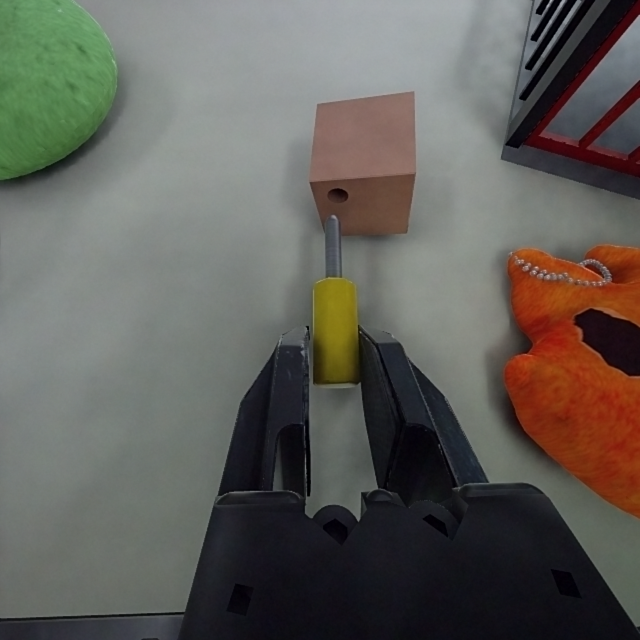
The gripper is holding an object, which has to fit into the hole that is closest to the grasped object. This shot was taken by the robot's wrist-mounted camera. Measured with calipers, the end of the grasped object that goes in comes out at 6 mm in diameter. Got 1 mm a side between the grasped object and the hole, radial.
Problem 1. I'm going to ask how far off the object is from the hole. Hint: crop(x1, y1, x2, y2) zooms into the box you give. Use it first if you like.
crop(260, 160, 380, 280)
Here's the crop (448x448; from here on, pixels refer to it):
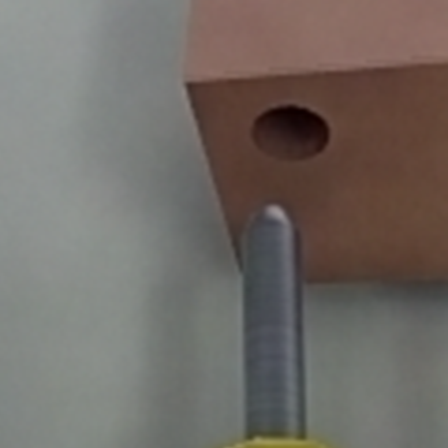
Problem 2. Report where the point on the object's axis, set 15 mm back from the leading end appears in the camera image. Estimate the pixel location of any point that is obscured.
(273, 346)
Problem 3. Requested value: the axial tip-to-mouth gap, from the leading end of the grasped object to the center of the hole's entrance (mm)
7.5
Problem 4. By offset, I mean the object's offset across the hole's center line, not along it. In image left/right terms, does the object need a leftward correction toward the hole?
No
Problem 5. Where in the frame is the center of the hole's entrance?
(290, 134)
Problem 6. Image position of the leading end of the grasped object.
(270, 216)
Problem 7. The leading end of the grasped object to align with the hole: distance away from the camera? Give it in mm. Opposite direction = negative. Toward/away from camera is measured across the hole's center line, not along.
-3.0
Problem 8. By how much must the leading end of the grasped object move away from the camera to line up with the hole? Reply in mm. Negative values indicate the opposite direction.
-3.0
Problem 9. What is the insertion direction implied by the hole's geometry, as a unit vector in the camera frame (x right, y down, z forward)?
[0.08, -0.95, 0.30]
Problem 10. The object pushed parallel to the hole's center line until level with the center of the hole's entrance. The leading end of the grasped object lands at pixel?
(275, 154)
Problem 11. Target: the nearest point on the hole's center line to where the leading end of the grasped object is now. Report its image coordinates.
(285, 197)
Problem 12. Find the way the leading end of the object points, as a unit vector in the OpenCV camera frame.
[0.00, -0.95, 0.32]
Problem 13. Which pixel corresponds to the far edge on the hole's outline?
(288, 161)
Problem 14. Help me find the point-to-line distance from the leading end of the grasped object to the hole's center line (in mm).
3.3
